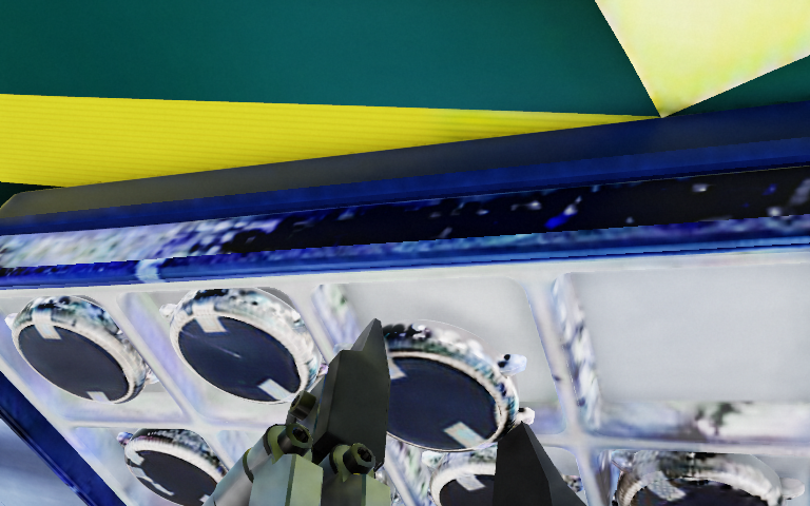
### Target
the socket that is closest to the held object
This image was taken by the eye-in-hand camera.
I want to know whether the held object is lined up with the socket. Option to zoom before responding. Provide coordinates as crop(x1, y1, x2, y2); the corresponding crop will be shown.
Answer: crop(260, 76, 690, 506)
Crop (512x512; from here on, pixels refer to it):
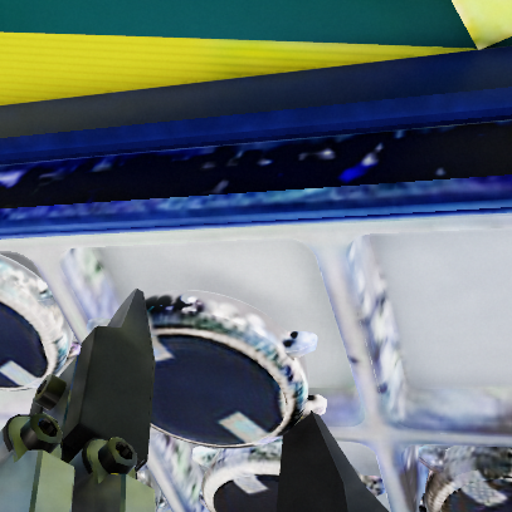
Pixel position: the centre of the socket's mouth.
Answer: [215, 341]
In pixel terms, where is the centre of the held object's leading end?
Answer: [211, 349]
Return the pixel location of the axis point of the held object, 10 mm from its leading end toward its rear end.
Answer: [200, 385]
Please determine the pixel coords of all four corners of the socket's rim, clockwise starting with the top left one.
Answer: [51, 248], [312, 237], [369, 428], [142, 419]
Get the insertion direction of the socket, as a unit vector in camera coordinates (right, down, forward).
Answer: [0.26, -0.67, 0.69]
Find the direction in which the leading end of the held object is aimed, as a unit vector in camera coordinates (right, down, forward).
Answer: [0.25, -0.67, 0.70]
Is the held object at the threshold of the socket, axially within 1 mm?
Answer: Yes
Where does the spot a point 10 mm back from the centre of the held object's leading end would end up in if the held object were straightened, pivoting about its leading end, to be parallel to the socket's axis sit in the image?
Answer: [200, 385]
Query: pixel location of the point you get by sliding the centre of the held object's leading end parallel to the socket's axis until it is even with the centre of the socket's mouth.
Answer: [211, 347]
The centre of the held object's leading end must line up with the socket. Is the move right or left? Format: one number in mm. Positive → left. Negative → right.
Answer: -0.4
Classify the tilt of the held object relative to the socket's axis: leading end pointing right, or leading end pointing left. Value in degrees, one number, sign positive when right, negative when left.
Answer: -1
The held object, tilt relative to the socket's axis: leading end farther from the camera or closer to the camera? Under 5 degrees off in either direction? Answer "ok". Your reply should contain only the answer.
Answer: ok
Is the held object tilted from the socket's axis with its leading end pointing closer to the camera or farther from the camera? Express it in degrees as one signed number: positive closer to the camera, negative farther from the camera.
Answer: -1
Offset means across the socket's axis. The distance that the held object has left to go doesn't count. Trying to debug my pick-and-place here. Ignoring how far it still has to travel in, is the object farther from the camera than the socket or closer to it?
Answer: Farther
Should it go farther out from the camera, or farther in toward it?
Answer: Farther in toward the camera, 2.3 mm.
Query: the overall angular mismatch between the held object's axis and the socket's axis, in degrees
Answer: 1 degree
